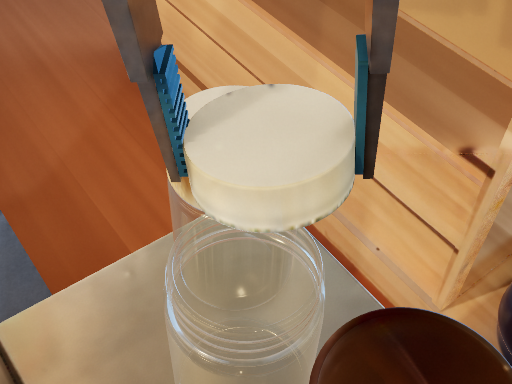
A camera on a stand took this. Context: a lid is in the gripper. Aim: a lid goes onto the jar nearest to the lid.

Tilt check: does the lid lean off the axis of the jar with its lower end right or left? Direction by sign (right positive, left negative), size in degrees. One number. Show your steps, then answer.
Lower end at (272, 174)
20 mm back along its center line: (268, 131)
If it were straight, that would be at (274, 135)
The difference has a component of 6.7 px left
At about 2.85 px/mm, that's 6.7 / 2.85 = 2.4 mm
Its rear end leans asin(2.4 / 20) = 7° that way, so its lower end points right
Answer: 7
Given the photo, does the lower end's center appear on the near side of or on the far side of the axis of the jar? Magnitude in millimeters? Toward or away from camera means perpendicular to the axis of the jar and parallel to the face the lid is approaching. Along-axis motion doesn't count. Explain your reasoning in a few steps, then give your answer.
Lower end at (272, 174), jar at (245, 263)
Gap along the axis ≈ 13.3 mm
Pushed straight on, it lands at (270, 198)
Its miss has a component of 66.5 px to the far side
Scale that way ≈ 2.1 px/mm
Offset = 66.5 / 2.1 = 31.7 mm
Answer: Far side, 31.7 mm
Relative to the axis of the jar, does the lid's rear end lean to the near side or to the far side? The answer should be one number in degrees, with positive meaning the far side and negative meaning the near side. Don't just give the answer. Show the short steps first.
Lower end at (272, 174)
20 mm back along its center line: (268, 131)
If it were straight, that would be at (274, 135)
The difference has a component of 3.9 px to the far side
At about 1.94 px/mm, that's 3.9 / 1.94 = 2.0 mm
Its rear end leans asin(2.0 / 20) = 6° that way, so its lower end points to the near side
Answer: 6
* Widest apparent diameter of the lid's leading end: 164 px
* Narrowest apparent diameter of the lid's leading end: 107 px
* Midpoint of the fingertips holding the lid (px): (271, 162)
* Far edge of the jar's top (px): (249, 204)
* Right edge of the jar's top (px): (323, 267)
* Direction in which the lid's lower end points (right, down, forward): [0.09, 0.74, 0.67]
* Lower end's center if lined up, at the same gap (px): (246, 240)
